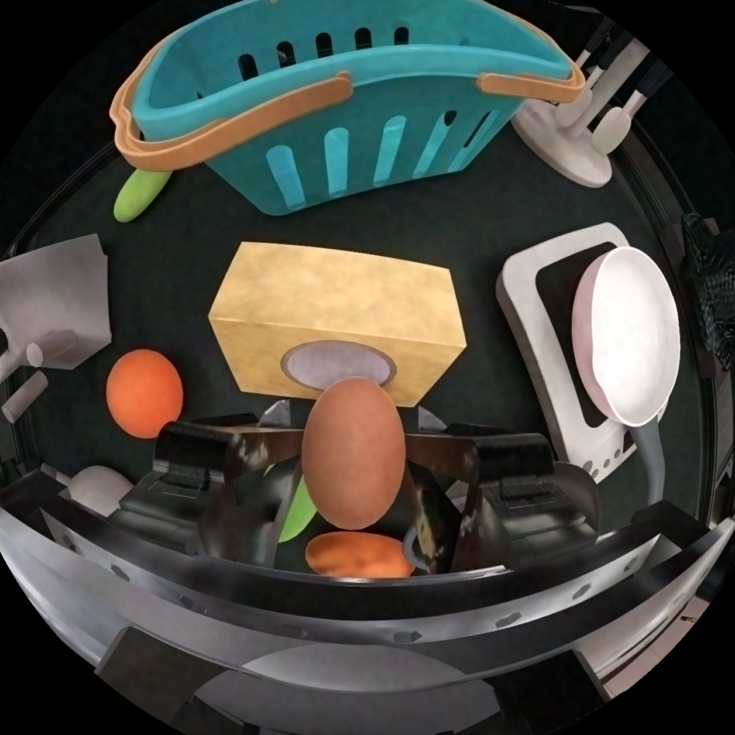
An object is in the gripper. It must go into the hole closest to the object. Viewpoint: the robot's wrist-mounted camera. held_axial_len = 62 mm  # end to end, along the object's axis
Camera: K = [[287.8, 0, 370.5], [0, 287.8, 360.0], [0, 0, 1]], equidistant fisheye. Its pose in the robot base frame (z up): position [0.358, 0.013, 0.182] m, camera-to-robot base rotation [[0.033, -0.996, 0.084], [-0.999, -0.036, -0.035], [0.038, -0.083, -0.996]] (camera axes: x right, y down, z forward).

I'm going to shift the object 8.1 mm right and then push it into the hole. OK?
No. That move goes the wrong way. Tilt the object's tail end 5° toward the camera, pivoting on its leading end. Move the object 8.1 mm left. Then slide it straight in.
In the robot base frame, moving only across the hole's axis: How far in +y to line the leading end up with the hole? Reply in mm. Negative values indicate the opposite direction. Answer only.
8.0
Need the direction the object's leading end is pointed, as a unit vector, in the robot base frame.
[0.93, 0.00, -0.36]
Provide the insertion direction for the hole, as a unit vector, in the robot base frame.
[0.90, 0.01, -0.44]
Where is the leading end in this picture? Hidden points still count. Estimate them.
[356, 378]
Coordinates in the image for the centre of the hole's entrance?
[338, 371]
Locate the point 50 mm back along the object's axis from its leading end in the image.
[352, 499]
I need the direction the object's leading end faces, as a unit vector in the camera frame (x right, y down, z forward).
[0.02, -0.90, 0.44]
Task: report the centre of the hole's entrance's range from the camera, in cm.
12.3 cm
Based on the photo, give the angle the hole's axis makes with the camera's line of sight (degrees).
62°
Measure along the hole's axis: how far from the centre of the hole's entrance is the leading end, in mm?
2.8 mm
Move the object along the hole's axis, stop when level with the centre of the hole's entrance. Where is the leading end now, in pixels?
[357, 372]
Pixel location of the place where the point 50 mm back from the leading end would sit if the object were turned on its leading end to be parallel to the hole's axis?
[353, 499]
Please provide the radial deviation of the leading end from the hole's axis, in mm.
8.1 mm
